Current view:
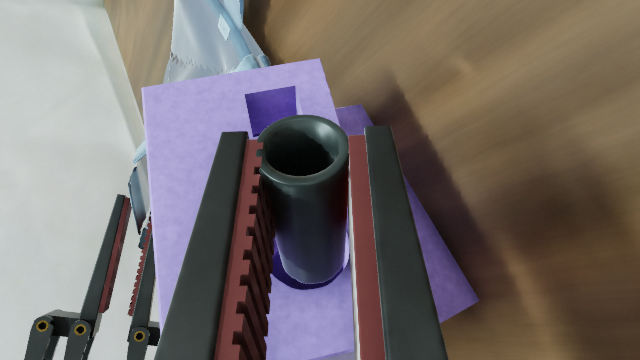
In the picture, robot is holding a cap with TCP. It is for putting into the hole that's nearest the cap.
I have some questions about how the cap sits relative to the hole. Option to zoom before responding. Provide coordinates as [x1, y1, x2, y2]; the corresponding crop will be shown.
[100, 30, 430, 360]
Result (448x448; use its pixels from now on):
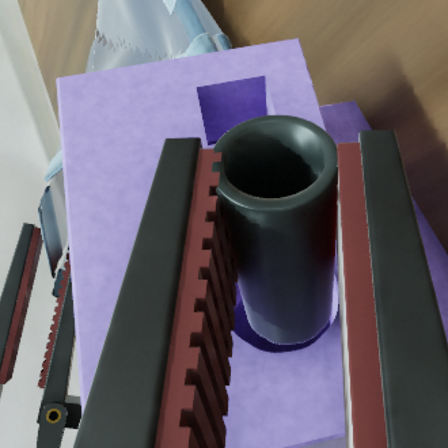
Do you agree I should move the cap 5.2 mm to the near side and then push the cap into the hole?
Not yet. That move goes the wrong way. Swing the cap's rear end 4° right and 12° to the near side, pivoting on its leading end. Shift the cap 5.2 mm to the far side. Then guide it straight in.
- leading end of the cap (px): [289, 306]
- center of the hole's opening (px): [280, 294]
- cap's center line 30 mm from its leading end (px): [277, 196]
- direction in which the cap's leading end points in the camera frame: [0.04, 0.63, 0.78]
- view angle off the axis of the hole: 19°
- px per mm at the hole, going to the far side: 5.0
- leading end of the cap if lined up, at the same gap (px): [280, 278]
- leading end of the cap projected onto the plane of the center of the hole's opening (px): [288, 321]
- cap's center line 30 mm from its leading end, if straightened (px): [291, 235]
